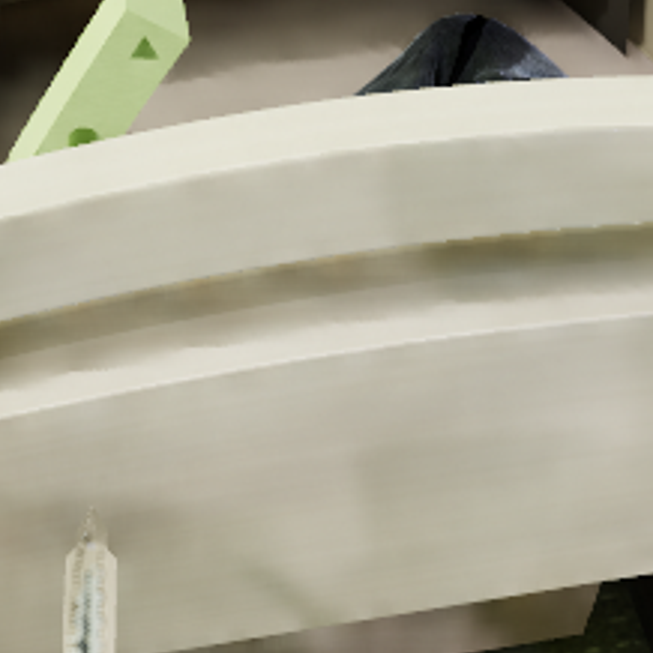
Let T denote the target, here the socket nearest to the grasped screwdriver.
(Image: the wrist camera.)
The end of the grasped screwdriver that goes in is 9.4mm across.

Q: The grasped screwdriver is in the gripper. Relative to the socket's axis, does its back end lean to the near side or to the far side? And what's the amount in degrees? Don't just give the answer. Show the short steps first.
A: Leading end at (92, 509)
30 mm back along its center line: (88, 648)
If it were straight, that would be at (88, 639)
The difference has a component of 10.1 px to the far side
At about 2.97 px/mm, that's 10.1 / 2.97 = 3.4 mm
Its back end leans asin(3.4 / 30) = 7° that way, so its leading end points to the near side
Answer: far side, 7°
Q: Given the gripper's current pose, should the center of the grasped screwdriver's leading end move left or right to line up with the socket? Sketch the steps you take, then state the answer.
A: Leading end at (92, 509), socket at (83, 141)
Gap along the axis ≈ 149.9 mm
Pushed straight in, it lands at (100, 141)
Its miss has a component of 16.7 px right
Scale that way ≈ 3.3 px/mm
Offset = 16.7 / 3.3 = 5.1 mm
Answer: left
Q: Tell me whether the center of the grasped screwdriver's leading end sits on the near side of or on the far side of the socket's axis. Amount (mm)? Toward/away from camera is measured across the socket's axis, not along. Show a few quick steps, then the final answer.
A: Leading end at (92, 509), socket at (83, 141)
Gap along the axis ≈ 149.9 mm
Pushed straight in, it lands at (100, 141)
Its miss has a component of 1.2 px to the near side
Scale that way ≈ 2.77 px/mm
Offset = 1.2 / 2.77 = 0.4 mm
Answer: near side, 0.4 mm
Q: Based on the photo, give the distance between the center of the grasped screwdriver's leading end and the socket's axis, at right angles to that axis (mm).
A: 5.1 mm
